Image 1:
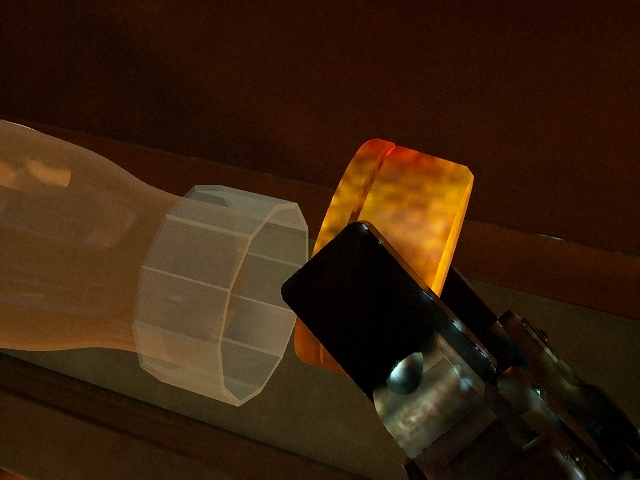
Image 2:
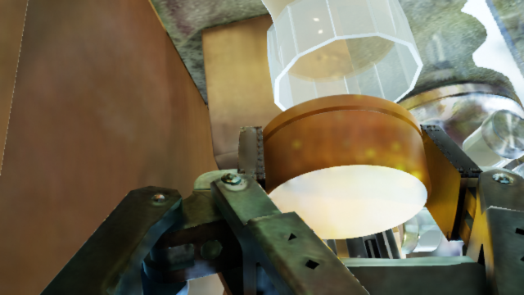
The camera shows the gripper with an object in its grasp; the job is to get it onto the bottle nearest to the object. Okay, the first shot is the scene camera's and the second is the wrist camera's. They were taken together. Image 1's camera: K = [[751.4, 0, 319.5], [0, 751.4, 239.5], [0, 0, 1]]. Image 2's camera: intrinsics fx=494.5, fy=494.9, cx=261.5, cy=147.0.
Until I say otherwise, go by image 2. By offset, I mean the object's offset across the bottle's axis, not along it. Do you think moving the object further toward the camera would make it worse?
No

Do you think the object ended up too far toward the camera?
No

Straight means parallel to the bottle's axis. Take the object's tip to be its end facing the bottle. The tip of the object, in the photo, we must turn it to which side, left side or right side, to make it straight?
left

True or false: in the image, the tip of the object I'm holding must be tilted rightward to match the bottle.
False

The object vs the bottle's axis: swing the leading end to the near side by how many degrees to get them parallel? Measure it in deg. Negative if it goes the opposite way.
6

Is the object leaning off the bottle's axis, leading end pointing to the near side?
no

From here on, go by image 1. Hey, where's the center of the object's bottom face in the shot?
(338, 249)

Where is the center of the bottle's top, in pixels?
(269, 303)

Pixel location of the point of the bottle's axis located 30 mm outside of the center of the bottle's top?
(394, 338)

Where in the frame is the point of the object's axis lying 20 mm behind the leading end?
(423, 277)

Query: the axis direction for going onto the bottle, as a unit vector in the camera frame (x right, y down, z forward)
[-0.92, -0.23, 0.31]

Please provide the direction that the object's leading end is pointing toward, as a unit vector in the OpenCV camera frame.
[-0.93, -0.31, 0.20]

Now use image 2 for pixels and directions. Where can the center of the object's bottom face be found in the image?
(337, 144)

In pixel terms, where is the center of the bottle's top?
(346, 85)

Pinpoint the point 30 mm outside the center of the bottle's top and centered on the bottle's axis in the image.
(367, 167)

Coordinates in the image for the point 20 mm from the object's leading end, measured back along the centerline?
(343, 196)

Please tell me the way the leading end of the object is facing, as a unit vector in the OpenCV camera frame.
[-0.01, -0.82, 0.57]

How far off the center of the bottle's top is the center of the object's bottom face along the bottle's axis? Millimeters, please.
12.5 mm

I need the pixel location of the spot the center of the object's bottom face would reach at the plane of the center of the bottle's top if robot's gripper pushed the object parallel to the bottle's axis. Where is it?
(330, 113)

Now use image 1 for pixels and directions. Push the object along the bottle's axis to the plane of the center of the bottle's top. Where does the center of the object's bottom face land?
(288, 236)

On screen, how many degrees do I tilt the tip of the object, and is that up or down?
4°, down

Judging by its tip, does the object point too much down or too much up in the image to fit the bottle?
up
